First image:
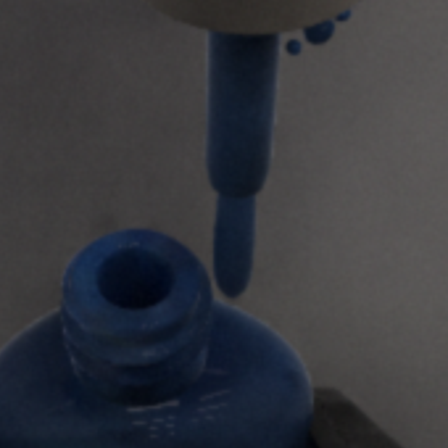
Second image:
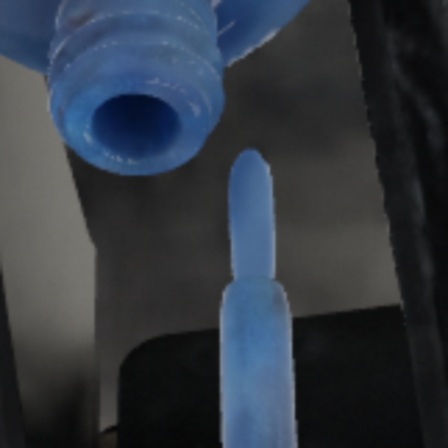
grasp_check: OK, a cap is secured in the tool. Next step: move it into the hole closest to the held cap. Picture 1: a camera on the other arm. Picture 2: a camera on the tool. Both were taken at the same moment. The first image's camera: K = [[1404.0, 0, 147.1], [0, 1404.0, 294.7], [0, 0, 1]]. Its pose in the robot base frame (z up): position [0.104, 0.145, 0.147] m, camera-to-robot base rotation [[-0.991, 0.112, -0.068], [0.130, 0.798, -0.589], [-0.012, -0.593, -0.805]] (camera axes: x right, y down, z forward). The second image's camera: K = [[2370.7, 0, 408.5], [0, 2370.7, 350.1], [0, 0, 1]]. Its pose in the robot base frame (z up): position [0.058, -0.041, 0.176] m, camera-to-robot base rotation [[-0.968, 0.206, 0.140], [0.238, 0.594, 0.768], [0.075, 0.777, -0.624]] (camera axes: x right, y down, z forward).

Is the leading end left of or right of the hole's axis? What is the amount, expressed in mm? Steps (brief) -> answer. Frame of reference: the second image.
Leading end at [249, 155], hole at [135, 126]
Gap along the axis ≈ 1.7 mm
Pushed straight in, it lands at [248, 139]
Its miss has a component of 112.7 px right
Scale that way ≈ 13.85 px/mm
Offset = 112.7 / 13.85 = 8.1 mm
Answer: 8.1 mm right
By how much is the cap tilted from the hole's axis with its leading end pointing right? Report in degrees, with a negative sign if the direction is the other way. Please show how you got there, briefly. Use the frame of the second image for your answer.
Leading end at [249, 155]
20 mm back along its center line: [256, 367]
If it were straight, that would be at [259, 372]
The difference has a component of 3.0 px left
At about 14.93 px/mm, that's 3.0 / 14.93 = 0.2 mm
Its rear end leans asin(0.2 / 20) = 1° that way, so its leading end points right
Answer: +1
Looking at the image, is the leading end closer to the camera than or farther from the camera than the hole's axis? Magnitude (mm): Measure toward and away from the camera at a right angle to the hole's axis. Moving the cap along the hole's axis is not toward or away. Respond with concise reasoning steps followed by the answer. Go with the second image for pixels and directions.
The second image: leading end at [249, 155], hole at [135, 126]
The first image: leading end at [232, 291], hole at [135, 277]
Let g be the gap along the axis, d the offset away from the second image's camera, and s the offset to the right in the second image
s ≈ 8.1 mm
In the second image it looks 2.1 mm out along the axis: 0.72 g + 0.7 d - 0.02 s = 2.1
In the first image it looks -1.4 mm out along the axis: 0.6 g - 0.78 d - 0.15 s = -1.4
Solving: g = 1.7 mm, d = 1.5 mm
Answer: 1.5 mm farther
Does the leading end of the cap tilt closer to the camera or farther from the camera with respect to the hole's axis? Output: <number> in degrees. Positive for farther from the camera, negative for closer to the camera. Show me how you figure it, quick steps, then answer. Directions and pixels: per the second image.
If it were straight, the cap would be seen about 46° from end-on
It's seen about 45° from end-on
Its rear end leans 46 - 45 = 1° closer to the camera, so its leading end points farther from the camera
Answer: +1
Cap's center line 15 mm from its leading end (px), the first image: [238, 162]
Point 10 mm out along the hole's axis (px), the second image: [136, 230]
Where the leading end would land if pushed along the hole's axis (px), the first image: [231, 304]
